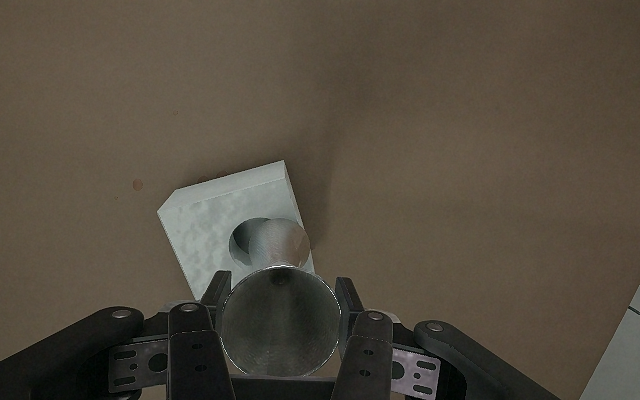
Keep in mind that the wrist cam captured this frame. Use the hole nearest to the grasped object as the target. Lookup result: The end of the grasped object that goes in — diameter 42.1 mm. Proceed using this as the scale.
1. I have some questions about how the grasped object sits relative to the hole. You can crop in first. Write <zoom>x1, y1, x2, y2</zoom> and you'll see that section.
<zoom>150, 110, 440, 400</zoom>
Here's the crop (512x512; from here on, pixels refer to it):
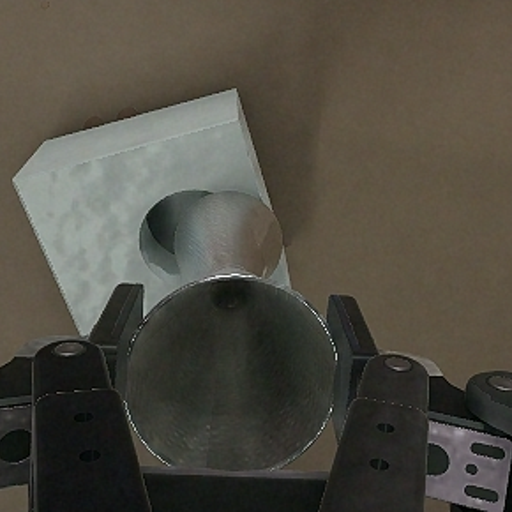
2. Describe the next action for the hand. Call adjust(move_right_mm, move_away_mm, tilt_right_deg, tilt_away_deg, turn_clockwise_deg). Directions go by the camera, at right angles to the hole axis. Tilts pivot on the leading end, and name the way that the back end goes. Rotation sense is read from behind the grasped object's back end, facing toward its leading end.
adjust(-13.3, 1.5, 0, 12, 0)
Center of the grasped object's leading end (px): (228, 243)
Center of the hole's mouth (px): (194, 240)
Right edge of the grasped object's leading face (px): (282, 245)
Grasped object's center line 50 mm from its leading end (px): (230, 284)
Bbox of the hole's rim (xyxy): [139, 189, 249, 289]
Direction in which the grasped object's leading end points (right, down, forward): [-0.11, -0.13, 0.98]
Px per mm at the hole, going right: 2.6
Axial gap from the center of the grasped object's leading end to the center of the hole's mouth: 4.6 mm
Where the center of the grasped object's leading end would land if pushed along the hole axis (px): (228, 238)
